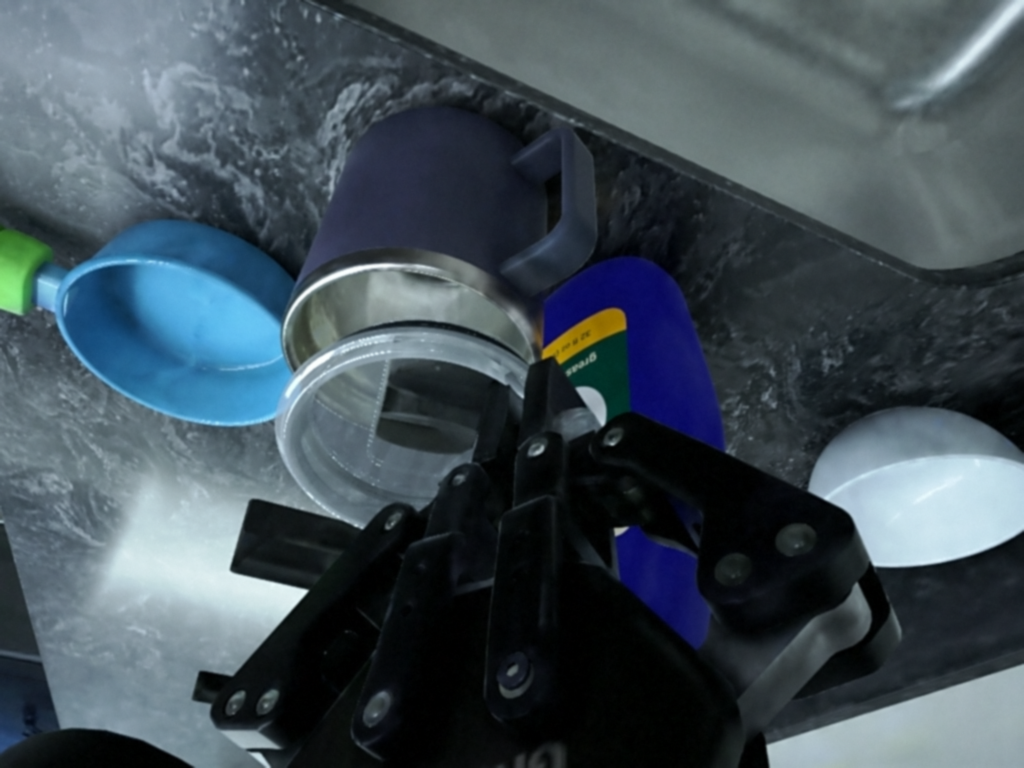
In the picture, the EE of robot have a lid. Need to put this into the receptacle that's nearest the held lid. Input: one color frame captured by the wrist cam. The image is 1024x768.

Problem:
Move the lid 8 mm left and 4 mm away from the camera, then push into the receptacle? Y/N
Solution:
No. Tilt the lid's tail end 9.2° away from the camera, pivoting on its leading end. Then make that move, and push it straight in.
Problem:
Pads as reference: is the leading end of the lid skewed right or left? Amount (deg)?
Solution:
Left, 1.6°
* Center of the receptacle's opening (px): (411, 365)
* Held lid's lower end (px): (427, 414)
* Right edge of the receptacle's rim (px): (529, 388)
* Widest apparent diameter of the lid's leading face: 245 px
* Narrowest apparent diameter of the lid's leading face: 177 px
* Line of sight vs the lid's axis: 43.6°
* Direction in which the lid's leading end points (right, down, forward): [0.00, -0.65, 0.76]
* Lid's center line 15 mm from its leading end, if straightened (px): (421, 453)
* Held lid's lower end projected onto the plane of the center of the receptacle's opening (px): (437, 363)
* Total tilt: 9.3°
